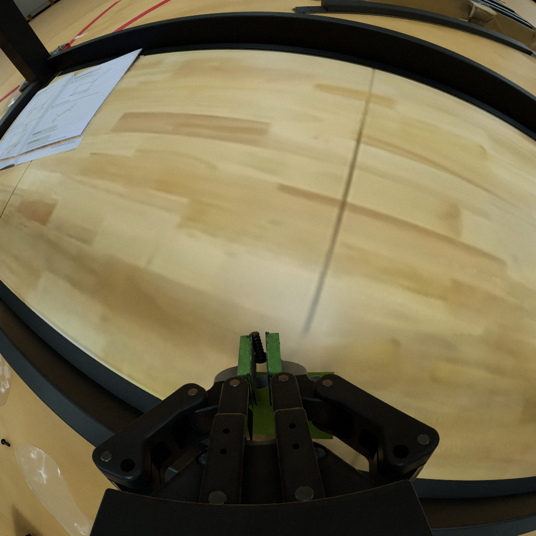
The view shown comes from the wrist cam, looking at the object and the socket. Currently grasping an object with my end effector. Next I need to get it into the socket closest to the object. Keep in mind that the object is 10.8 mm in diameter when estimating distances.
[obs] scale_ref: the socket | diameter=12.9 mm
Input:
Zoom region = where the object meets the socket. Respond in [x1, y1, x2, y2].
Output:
[230, 300, 330, 400]
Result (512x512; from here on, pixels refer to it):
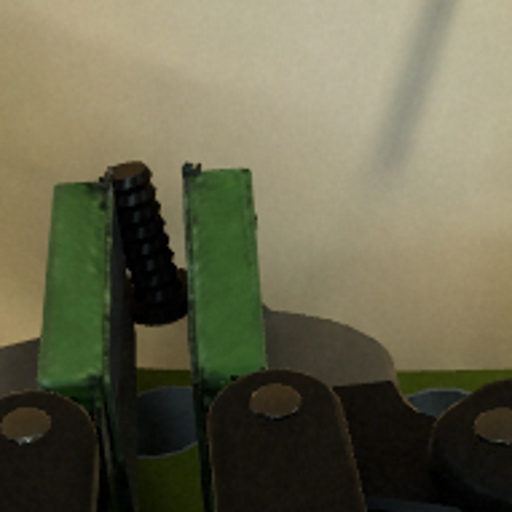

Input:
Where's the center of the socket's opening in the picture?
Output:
(161, 421)

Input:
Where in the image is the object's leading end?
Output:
(165, 314)

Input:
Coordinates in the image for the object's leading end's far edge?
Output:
(160, 297)

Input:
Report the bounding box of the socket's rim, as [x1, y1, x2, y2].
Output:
[110, 388, 213, 455]

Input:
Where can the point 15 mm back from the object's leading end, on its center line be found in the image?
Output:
(134, 204)

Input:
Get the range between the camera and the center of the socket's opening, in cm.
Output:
17.0 cm

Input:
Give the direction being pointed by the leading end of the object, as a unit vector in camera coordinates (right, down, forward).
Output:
[0.23, 0.96, 0.15]

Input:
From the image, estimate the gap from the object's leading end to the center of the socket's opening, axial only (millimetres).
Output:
11.4 mm

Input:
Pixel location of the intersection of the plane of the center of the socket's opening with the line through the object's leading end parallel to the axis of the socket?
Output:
(184, 387)

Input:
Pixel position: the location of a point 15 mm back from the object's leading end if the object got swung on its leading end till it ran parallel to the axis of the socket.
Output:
(137, 210)

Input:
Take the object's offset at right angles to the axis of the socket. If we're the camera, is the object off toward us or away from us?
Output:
away from us

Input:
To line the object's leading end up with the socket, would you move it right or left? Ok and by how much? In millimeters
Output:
Left, 3.7 mm

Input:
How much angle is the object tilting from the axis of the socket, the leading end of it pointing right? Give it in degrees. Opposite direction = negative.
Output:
1

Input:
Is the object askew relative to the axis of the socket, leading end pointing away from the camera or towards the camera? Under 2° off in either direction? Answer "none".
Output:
Towards

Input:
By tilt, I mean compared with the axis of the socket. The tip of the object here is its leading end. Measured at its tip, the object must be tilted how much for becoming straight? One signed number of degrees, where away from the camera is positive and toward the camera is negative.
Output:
+6°
